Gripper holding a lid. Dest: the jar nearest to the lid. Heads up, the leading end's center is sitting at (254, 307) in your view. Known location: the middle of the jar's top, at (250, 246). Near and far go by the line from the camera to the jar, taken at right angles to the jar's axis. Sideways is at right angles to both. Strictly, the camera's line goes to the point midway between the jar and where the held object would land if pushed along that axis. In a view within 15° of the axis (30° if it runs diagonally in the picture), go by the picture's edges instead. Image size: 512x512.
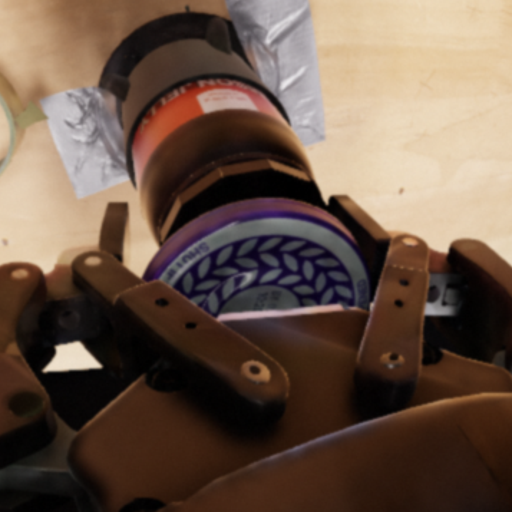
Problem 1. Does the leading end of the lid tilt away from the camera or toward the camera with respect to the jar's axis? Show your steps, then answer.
If it were straight, the lid would be seen about 49° from end-on
It's seen about 38° from end-on
Its tail end leans 49 - 38 = 11° toward the camera, so its leading end points away from the camera
Answer: away
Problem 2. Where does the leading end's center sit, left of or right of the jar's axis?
left
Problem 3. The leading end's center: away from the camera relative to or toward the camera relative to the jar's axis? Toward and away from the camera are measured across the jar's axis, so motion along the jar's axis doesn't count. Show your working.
Leading end at (254, 307), jar at (250, 246)
Gap along the axis ≈ 31.8 mm
Pushed straight on, it lands at (230, 239)
Its miss has a component of 13.9 px toward the camera
Scale that way ≈ 2.23 px/mm
Offset = 13.9 / 2.23 = 6.2 mm
Answer: toward
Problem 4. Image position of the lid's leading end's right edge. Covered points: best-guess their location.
(363, 261)
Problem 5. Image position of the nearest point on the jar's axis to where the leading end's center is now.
(277, 313)
